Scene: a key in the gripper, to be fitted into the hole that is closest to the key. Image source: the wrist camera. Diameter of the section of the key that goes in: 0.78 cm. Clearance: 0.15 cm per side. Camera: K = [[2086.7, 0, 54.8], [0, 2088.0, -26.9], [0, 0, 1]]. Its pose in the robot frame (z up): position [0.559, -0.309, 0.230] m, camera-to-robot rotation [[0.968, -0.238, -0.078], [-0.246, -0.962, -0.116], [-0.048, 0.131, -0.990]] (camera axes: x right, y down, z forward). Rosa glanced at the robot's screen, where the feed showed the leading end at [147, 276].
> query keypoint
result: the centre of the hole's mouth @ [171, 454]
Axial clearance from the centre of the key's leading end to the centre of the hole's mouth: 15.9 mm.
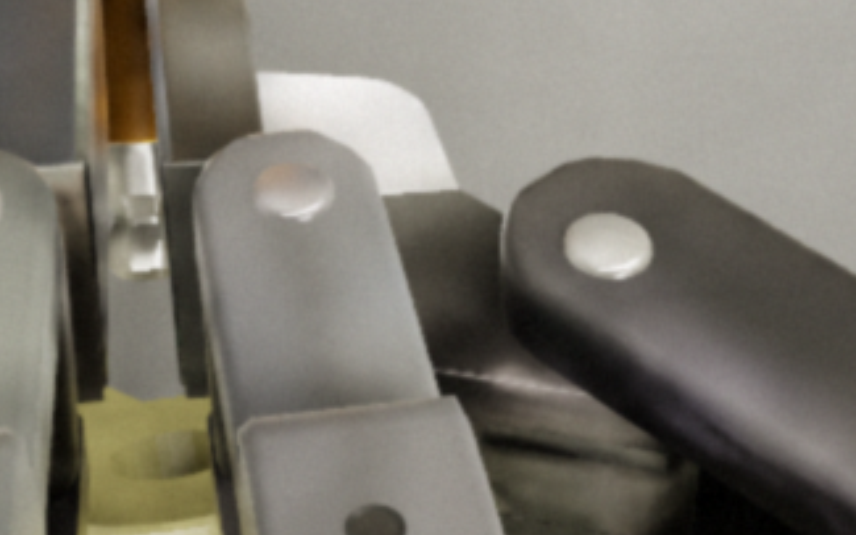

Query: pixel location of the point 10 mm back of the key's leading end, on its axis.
[138, 154]
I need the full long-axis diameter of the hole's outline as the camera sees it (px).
129 px
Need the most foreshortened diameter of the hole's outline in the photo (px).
46 px
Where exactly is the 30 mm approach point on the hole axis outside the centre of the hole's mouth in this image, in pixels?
[115, 104]
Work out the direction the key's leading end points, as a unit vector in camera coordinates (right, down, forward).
[0.08, 1.00, 0.03]
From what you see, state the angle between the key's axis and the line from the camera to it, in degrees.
80.0°
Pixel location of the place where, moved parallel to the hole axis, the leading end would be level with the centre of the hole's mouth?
[177, 462]
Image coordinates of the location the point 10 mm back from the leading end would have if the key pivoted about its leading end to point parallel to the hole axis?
[128, 157]
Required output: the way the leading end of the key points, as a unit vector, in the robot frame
[-0.16, -0.98, 0.10]
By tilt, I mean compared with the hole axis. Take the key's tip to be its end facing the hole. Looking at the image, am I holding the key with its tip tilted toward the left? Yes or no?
Yes
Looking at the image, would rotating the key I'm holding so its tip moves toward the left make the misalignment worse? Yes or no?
Yes
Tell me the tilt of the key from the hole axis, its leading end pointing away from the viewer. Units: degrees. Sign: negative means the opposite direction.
-5.5
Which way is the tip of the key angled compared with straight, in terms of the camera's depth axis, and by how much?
Toward the camera, 5.5°
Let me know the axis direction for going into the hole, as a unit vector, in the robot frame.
[-0.09, -1.00, 0.00]
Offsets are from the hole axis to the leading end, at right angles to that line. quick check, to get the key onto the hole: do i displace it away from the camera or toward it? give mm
away from the camera, 2.0 mm
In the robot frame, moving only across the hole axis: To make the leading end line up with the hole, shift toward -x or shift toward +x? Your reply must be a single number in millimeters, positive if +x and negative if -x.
-0.5
